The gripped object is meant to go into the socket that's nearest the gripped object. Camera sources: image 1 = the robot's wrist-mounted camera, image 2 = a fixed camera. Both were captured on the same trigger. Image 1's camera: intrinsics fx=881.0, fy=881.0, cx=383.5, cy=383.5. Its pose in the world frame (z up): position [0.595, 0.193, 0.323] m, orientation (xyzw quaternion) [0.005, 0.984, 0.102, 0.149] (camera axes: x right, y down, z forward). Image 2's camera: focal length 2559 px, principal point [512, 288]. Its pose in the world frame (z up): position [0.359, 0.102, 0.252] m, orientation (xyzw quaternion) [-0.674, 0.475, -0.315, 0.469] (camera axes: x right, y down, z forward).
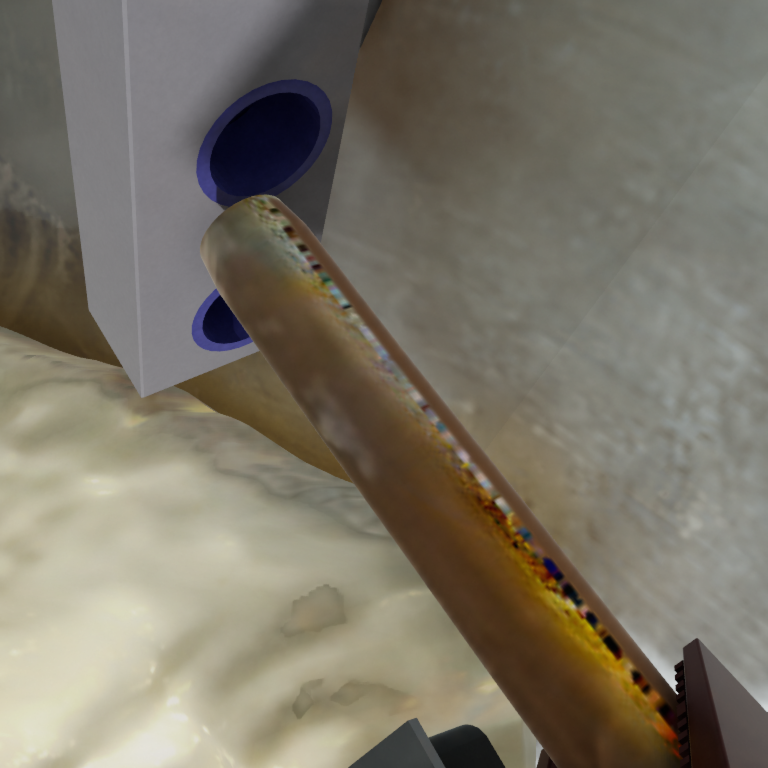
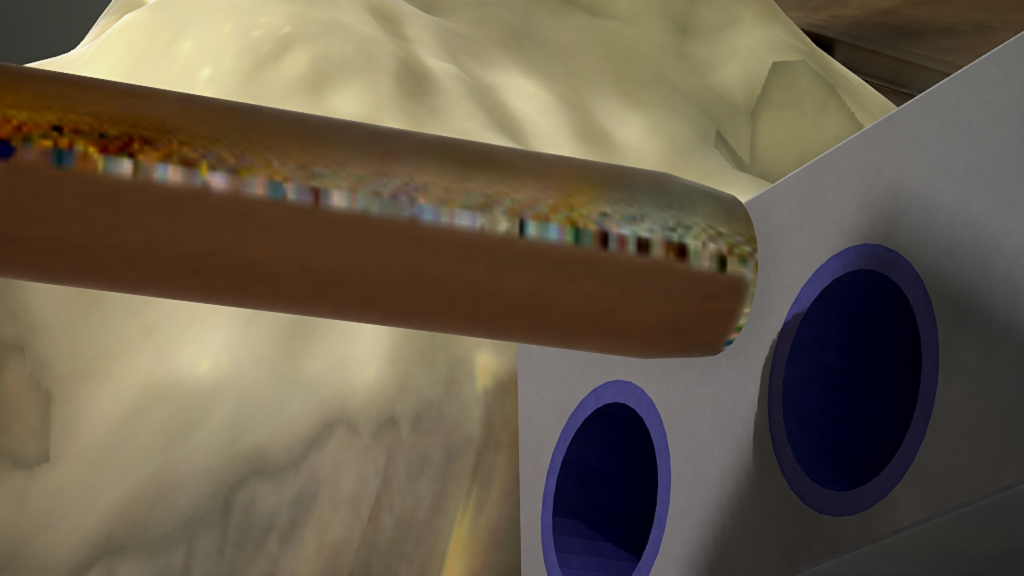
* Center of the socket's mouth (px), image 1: [267, 146]
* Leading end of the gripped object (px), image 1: [239, 226]
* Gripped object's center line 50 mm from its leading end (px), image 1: [351, 373]
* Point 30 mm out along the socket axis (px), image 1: [327, 224]
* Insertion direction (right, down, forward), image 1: [-0.55, -0.74, 0.38]
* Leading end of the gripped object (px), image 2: [722, 277]
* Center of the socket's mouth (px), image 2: [849, 381]
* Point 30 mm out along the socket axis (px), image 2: [675, 348]
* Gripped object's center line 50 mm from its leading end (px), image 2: [414, 235]
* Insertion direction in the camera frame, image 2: [0.86, 0.17, 0.47]
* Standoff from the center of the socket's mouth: 15.5 mm
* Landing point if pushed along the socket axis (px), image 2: [808, 295]
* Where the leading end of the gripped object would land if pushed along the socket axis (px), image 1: [210, 186]
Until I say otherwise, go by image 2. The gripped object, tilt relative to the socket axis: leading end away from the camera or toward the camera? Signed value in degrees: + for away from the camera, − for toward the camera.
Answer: -1
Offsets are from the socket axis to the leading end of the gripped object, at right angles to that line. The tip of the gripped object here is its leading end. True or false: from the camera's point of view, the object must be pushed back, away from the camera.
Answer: False
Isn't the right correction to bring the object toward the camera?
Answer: Yes
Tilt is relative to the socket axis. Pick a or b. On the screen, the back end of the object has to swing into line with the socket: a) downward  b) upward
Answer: b
